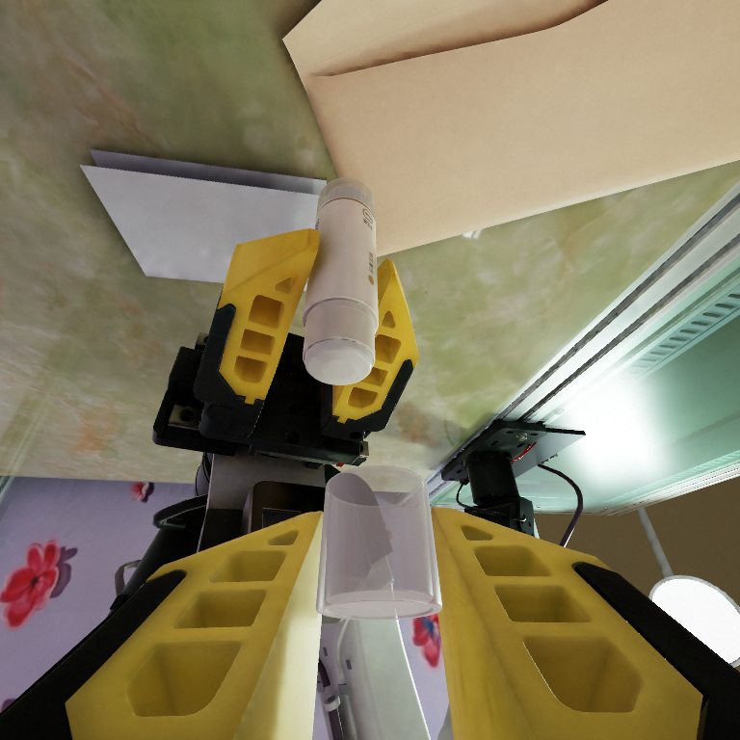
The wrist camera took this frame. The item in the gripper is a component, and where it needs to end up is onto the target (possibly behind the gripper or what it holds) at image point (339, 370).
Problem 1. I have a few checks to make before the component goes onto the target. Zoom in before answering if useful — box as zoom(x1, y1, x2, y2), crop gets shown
zoom(210, 310, 640, 740)
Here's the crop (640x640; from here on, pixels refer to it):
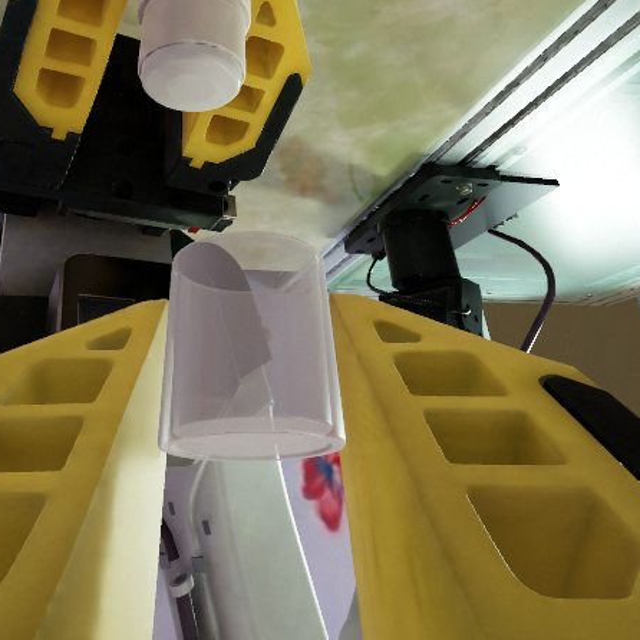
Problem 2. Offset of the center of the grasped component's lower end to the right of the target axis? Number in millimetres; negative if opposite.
10.1
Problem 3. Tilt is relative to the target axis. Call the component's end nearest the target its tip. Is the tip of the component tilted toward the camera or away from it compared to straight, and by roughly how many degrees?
Away from the camera, 6°
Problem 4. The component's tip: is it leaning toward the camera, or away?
away
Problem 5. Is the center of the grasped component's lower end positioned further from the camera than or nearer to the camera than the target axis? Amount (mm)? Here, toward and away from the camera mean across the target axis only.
further, 0.4 mm
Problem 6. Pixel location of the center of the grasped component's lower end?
(247, 264)
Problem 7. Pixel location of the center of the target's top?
(192, 89)
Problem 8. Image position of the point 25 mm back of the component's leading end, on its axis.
(251, 438)
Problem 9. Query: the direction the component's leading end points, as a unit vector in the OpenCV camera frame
[-0.01, -0.76, 0.65]
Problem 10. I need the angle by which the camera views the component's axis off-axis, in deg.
67°
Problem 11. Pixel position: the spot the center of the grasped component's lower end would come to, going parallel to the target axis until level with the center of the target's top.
(241, 90)
